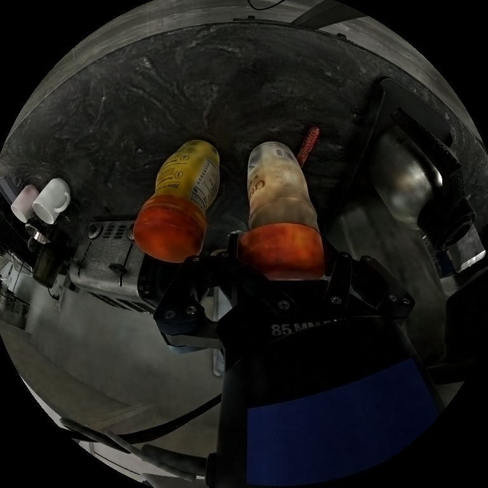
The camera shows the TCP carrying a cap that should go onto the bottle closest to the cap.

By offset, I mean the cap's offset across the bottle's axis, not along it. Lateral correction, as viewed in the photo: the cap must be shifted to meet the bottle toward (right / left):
Right

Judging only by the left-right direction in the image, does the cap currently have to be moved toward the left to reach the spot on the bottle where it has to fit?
No

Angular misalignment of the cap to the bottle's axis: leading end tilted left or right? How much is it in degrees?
right, 2°

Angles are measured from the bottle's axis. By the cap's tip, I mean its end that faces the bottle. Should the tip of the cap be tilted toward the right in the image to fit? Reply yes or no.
no

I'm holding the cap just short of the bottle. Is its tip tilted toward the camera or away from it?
Toward the camera.

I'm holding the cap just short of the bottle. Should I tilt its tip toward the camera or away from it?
Away from the camera.

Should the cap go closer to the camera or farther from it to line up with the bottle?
Farther

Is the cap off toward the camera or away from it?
toward

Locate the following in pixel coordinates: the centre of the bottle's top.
[286, 246]

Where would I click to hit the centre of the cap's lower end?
[279, 246]

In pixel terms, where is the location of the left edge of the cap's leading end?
[238, 249]

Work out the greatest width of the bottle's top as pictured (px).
70 px

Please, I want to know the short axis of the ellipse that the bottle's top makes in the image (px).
39 px

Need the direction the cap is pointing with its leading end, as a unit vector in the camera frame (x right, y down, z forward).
[0.02, -0.89, 0.45]

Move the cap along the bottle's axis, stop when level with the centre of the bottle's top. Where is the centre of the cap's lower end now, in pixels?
[278, 239]

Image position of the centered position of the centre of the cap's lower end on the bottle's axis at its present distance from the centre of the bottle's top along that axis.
[287, 252]

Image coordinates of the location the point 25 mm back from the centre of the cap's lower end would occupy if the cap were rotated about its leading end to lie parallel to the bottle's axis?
[281, 271]
